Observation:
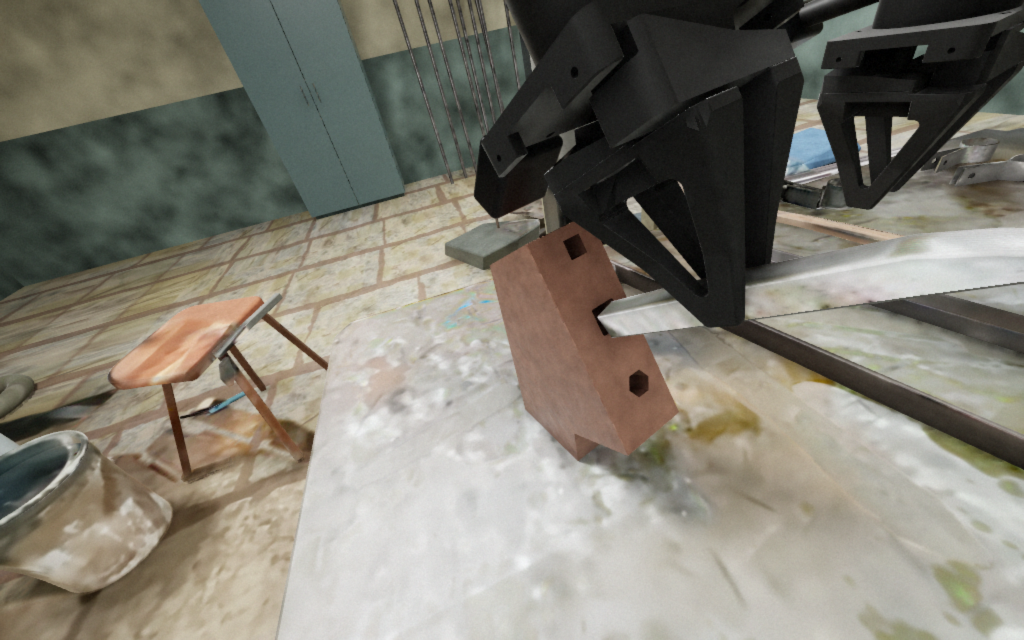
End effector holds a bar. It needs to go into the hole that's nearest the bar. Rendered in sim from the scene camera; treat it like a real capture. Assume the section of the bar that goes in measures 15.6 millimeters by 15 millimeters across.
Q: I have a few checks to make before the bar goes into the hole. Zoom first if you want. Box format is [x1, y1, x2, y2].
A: [550, 250, 680, 380]
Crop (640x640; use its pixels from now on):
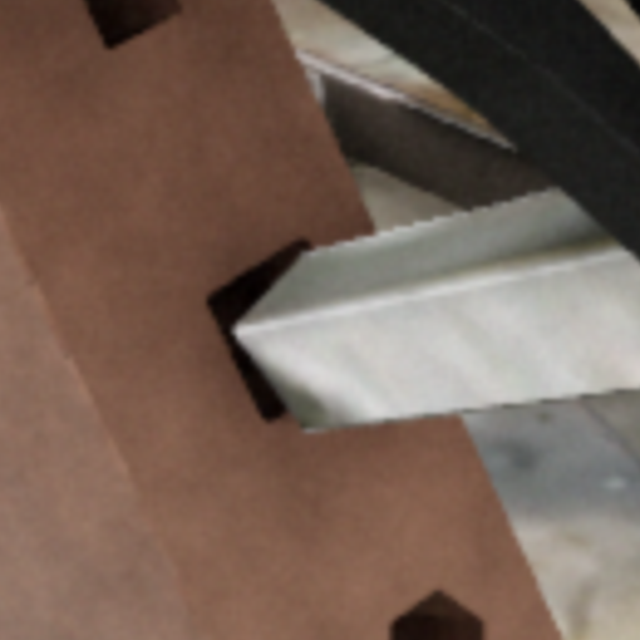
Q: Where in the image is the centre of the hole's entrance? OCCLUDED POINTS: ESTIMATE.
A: [285, 329]
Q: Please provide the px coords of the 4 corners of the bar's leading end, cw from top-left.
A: [301, 250], [374, 355], [301, 437], [225, 330]
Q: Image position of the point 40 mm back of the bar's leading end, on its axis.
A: [587, 292]
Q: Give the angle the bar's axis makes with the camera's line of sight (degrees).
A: 41 degrees
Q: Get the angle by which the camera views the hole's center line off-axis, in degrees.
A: 37 degrees
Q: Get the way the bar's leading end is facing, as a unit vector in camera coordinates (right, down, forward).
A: [-0.43, 0.12, 0.90]
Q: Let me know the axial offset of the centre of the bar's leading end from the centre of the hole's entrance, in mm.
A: 3.5 mm
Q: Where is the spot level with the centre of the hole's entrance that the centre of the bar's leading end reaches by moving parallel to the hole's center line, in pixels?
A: [282, 344]
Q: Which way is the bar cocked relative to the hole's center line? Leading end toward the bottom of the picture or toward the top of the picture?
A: down
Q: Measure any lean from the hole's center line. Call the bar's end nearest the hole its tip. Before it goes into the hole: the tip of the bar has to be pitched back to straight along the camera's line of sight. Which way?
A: Away from the lens
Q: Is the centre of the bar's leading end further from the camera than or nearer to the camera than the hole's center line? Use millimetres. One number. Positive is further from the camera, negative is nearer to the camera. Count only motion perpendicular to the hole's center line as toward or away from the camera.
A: -0.6
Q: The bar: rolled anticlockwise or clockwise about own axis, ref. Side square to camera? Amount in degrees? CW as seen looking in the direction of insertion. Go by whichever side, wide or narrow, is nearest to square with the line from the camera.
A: anticlockwise, 30 degrees
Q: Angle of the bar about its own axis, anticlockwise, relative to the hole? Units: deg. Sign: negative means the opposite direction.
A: 11
